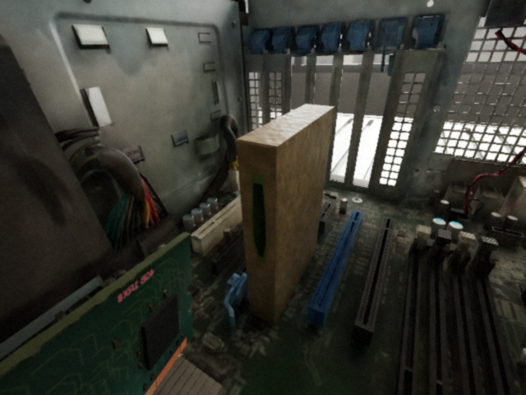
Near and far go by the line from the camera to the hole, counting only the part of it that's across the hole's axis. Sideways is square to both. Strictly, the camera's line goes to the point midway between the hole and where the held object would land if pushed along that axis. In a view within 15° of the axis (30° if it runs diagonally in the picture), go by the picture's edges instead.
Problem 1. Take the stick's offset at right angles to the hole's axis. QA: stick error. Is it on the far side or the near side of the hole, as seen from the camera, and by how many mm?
Near side, 2.1 mm

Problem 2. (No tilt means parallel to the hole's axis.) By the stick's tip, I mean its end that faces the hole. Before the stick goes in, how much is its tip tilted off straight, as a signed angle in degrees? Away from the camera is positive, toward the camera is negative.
+18°

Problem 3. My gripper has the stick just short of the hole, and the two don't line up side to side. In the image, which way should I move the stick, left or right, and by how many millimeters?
Right, 1.9 mm

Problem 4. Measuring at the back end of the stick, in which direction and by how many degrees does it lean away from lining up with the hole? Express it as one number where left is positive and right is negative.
-2°
